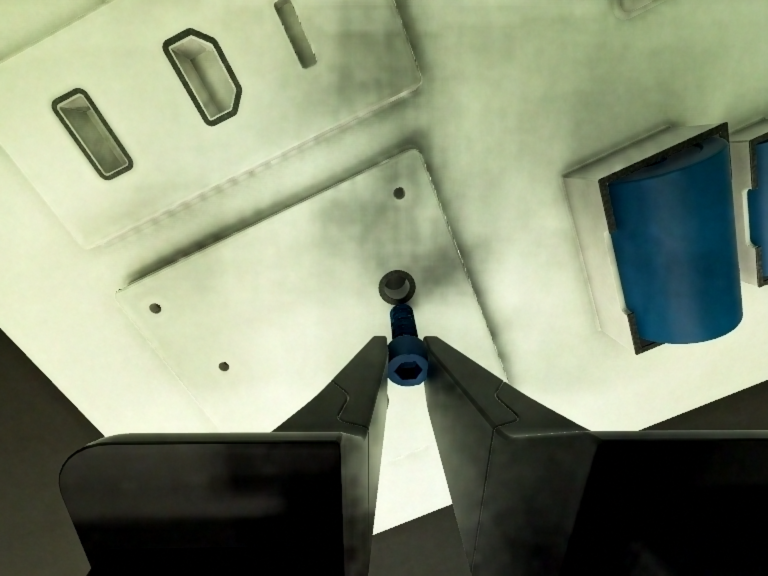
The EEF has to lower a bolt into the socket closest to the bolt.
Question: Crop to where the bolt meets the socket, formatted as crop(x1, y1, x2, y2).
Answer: crop(340, 240, 490, 390)
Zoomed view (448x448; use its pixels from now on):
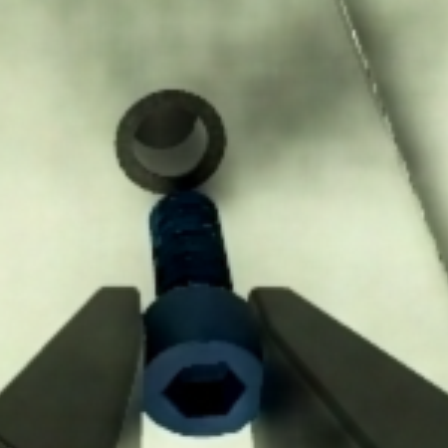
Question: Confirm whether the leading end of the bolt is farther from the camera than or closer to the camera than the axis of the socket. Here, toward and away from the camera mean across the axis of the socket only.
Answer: Farther
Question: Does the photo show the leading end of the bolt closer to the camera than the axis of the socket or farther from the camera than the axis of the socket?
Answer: Farther
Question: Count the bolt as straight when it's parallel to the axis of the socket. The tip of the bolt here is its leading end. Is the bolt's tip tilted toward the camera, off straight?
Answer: Yes.
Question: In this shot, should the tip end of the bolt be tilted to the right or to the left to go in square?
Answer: It should be tilted to the left.
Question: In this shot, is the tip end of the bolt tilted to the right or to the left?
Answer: It's tilted to the right.
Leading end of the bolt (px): (183, 217)
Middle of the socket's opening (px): (170, 143)
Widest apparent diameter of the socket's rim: 76 px
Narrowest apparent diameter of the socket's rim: 70 px
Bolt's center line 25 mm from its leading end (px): (199, 361)
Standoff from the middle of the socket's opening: 2 mm
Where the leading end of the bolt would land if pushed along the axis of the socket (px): (181, 210)
